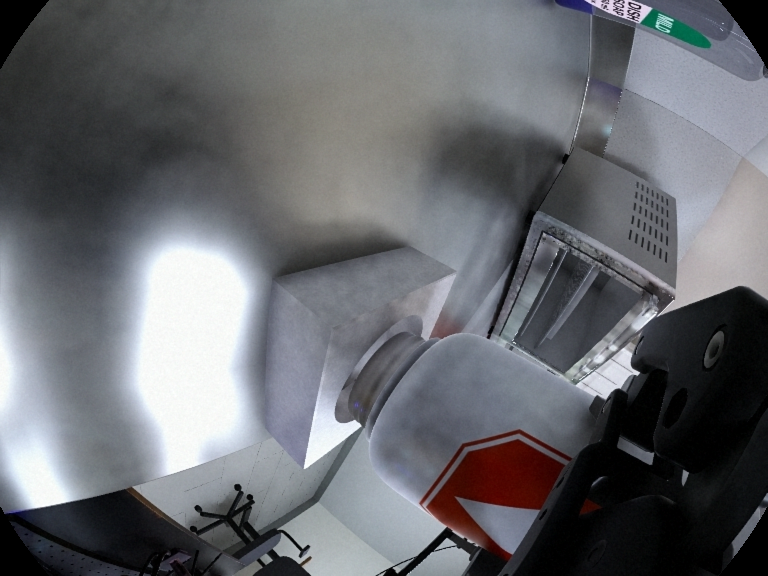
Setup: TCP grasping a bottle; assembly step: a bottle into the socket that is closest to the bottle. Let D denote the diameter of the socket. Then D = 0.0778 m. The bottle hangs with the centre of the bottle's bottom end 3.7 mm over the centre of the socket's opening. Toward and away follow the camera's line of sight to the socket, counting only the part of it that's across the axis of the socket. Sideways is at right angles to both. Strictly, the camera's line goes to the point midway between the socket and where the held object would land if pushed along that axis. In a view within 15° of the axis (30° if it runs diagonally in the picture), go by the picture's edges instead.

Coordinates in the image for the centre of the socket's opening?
(382, 372)
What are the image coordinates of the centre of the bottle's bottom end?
(383, 375)
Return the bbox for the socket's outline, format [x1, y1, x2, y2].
[334, 314, 422, 423]
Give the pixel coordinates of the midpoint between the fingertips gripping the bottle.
(557, 487)
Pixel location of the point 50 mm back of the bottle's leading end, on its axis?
(459, 425)
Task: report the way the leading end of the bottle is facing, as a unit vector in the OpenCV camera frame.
[-0.77, -0.42, 0.49]
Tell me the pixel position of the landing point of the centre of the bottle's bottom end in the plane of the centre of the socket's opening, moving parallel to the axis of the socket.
(378, 371)
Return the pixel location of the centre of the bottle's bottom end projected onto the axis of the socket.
(387, 375)
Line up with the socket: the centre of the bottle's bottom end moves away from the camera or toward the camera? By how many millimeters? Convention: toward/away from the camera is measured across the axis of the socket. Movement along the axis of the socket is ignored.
away, 7.2 mm
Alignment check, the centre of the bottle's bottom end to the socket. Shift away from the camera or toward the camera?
away
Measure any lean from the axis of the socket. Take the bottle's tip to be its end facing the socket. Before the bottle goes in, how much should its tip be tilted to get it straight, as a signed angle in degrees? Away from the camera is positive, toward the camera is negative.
-4°
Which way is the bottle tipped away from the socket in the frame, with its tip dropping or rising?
dropping
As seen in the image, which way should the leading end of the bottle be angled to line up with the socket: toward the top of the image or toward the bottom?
top
